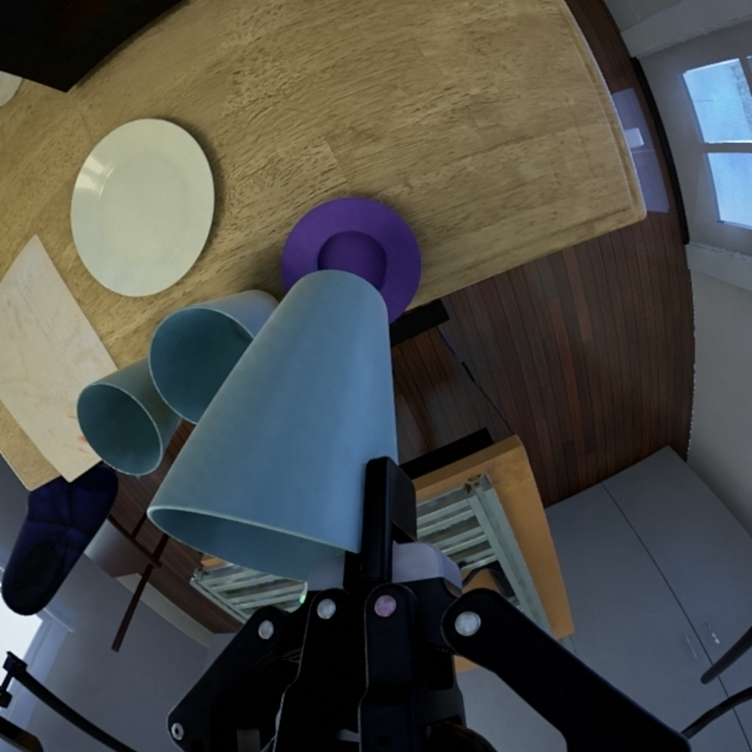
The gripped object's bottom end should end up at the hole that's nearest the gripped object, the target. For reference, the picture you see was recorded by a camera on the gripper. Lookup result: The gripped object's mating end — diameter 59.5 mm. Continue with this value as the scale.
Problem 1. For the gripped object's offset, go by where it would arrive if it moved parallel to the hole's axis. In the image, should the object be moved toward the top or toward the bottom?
Top

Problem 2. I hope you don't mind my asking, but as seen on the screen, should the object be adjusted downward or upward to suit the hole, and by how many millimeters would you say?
Upward, 6 mm

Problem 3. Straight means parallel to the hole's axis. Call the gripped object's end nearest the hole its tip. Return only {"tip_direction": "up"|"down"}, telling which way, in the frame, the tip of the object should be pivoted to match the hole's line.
{"tip_direction": "down"}

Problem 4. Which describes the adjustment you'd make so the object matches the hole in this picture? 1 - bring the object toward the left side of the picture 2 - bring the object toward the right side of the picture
2

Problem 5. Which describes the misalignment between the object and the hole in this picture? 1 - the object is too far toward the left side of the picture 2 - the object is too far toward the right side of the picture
1

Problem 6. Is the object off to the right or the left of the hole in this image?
The left

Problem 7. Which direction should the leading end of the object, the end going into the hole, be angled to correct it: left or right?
left

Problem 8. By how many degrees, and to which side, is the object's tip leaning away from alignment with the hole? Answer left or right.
8 degrees, right
